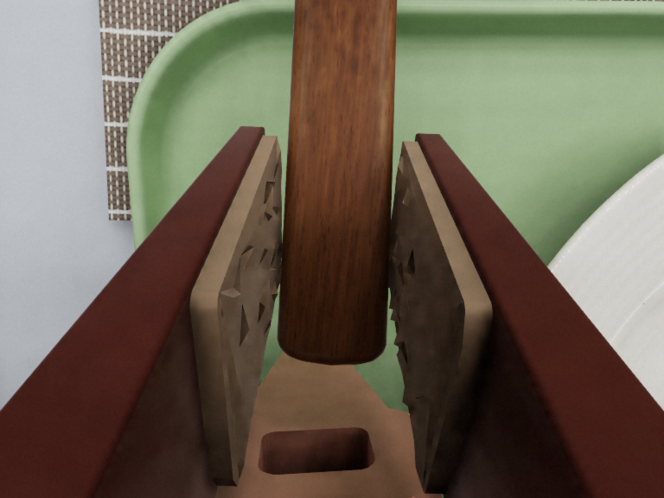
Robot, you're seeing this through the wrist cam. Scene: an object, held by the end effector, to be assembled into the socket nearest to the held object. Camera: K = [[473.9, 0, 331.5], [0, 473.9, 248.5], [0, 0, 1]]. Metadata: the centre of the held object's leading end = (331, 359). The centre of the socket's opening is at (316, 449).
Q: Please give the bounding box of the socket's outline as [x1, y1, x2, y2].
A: [256, 426, 377, 476]

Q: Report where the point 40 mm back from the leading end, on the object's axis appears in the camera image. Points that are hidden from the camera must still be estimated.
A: (341, 101)

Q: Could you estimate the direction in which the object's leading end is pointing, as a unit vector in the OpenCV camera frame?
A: [-0.04, 1.00, 0.08]

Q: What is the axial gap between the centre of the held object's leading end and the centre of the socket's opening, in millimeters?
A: 16 mm

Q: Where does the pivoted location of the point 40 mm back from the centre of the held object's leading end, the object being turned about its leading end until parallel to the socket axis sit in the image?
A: (325, 96)

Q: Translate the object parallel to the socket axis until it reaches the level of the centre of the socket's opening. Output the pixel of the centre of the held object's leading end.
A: (333, 449)

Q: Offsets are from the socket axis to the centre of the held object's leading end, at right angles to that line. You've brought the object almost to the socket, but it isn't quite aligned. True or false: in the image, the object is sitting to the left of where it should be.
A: False

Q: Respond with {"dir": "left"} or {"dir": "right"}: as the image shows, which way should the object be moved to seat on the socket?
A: {"dir": "left"}

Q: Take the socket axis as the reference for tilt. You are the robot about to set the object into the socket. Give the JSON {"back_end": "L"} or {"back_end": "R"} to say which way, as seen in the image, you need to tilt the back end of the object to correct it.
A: {"back_end": "L"}

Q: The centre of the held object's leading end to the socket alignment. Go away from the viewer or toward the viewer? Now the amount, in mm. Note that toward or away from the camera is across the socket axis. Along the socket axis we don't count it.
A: 0 mm

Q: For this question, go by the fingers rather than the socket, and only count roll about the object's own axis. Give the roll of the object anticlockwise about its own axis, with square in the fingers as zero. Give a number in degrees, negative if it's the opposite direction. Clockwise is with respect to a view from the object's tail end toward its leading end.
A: 0

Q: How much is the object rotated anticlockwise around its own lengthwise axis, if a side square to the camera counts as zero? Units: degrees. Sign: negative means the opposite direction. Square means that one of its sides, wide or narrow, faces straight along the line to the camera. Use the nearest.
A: 1

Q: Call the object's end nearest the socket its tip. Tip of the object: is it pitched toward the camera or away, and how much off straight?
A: Toward, 5°

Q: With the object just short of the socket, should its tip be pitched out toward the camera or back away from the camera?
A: Back away from the camera

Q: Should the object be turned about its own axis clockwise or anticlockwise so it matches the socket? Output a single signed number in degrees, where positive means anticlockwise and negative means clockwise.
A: 4

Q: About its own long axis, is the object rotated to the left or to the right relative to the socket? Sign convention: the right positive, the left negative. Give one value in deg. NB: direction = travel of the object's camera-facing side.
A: -4

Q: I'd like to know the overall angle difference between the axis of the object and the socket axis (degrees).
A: 6 degrees
